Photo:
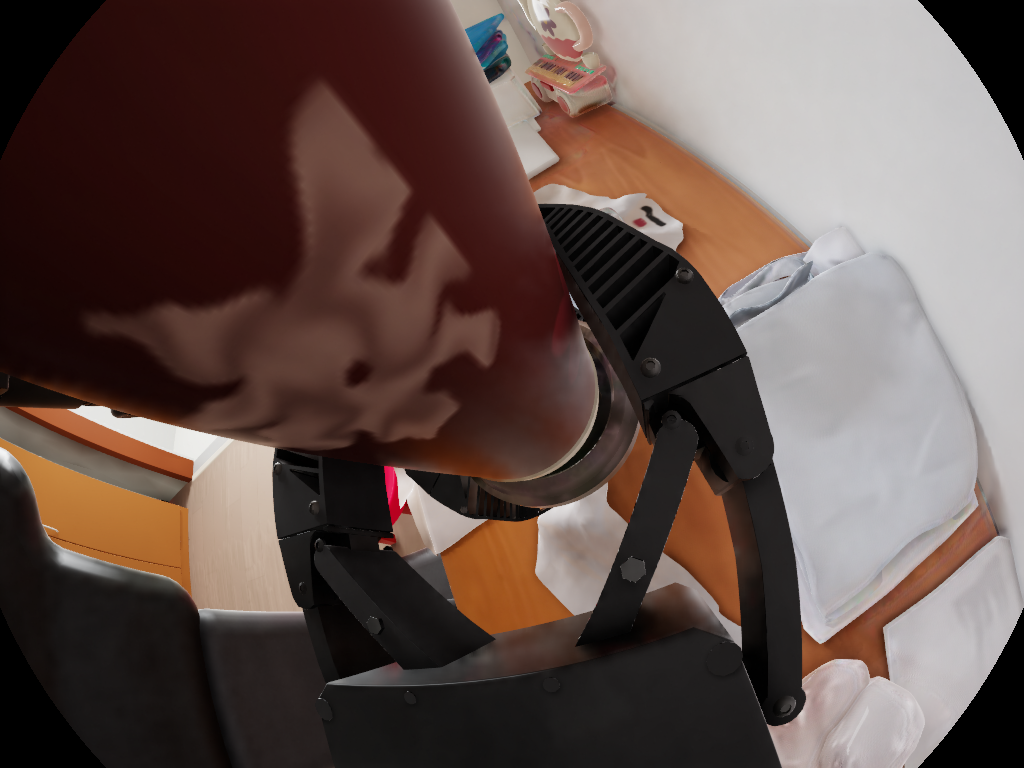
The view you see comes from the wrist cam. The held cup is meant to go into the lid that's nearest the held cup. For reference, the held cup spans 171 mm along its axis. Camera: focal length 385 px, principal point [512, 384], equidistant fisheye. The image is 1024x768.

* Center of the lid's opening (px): [533, 399]
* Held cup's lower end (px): [518, 400]
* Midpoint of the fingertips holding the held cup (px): [434, 270]
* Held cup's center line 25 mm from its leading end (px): [493, 379]
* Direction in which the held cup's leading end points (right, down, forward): [0.36, 0.32, 0.88]
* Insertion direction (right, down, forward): [0.41, 0.38, 0.83]
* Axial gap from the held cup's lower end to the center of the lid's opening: 14.9 mm
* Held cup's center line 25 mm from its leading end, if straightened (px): [489, 375]
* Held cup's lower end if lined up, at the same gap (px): [519, 386]
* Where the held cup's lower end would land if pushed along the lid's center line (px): [532, 412]
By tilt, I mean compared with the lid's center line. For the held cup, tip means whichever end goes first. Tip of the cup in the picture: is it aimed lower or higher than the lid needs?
higher
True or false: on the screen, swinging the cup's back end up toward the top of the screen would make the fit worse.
False
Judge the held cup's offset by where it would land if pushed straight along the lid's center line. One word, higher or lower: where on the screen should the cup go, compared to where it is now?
higher
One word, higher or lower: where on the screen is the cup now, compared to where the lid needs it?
lower
